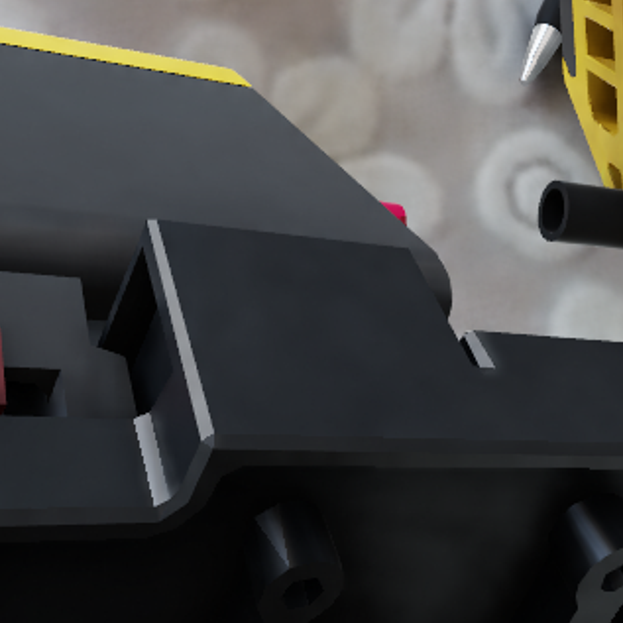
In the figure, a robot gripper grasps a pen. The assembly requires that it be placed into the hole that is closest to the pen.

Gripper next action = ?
Tilt the pen's rear end 8° to the far side, pivoting on its leading end. Shift the pen 5.9 mm toward the top of the picture and 3.3 mm to the far side. Then guide it straight in.
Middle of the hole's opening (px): (552, 210)
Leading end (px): (394, 227)
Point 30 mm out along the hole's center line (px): (393, 190)
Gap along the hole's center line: 30.4 mm
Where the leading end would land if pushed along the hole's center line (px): (559, 246)
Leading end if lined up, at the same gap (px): (390, 189)
